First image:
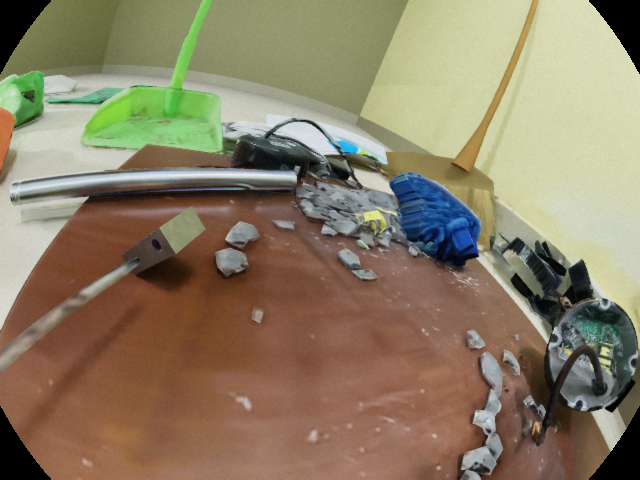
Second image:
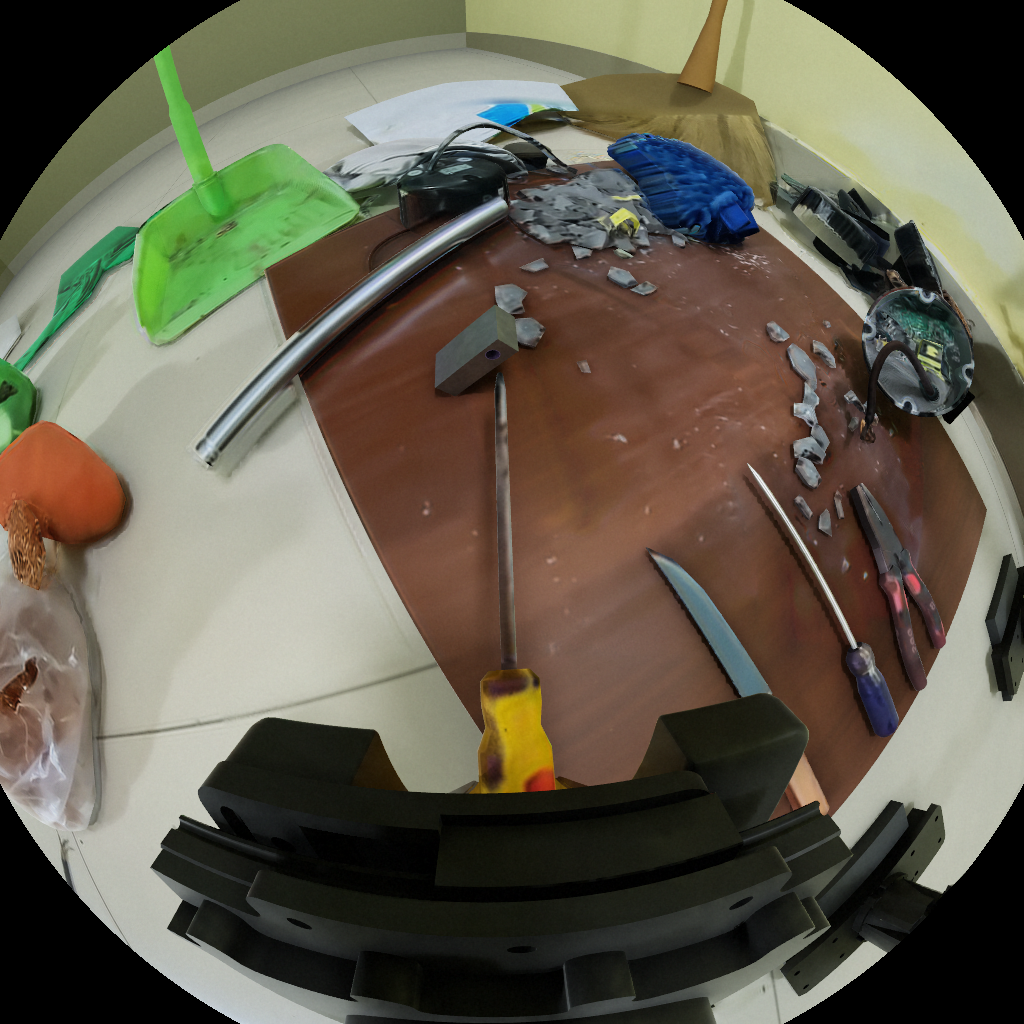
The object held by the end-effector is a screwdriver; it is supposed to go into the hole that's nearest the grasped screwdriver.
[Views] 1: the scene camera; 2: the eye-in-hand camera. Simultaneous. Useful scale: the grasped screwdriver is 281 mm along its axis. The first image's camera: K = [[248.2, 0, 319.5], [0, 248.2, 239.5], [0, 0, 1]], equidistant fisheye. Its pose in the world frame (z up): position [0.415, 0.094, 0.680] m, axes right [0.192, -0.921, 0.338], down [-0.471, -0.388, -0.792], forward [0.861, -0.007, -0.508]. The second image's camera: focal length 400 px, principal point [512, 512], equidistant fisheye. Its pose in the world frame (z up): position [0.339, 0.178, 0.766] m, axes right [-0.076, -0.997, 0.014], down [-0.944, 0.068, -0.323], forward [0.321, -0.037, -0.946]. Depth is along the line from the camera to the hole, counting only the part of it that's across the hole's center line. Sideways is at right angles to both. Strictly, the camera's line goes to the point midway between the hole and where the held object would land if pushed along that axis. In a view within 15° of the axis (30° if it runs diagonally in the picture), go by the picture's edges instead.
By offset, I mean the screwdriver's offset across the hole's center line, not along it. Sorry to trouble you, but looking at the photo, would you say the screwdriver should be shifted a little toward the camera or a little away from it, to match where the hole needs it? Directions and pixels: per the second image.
away
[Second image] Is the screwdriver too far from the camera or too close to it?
Too close to the camera, by 3 mm.
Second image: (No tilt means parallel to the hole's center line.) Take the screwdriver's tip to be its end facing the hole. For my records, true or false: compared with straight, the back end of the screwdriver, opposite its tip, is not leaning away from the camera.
True
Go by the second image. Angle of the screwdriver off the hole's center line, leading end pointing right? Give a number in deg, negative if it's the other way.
+0.8
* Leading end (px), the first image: [138, 260]
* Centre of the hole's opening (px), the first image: [156, 245]
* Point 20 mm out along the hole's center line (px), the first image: [132, 264]
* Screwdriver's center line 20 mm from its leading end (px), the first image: [110, 280]
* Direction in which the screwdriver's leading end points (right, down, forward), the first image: [0.18, -0.39, 0.90]
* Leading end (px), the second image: [499, 374]
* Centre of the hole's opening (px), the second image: [492, 354]
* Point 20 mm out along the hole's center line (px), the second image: [494, 381]
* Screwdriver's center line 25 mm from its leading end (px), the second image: [501, 409]
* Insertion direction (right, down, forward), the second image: [-0.08, -0.94, 0.32]
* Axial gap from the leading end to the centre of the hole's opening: 17 mm
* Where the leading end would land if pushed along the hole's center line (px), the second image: [497, 350]
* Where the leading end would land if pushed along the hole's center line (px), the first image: [160, 243]
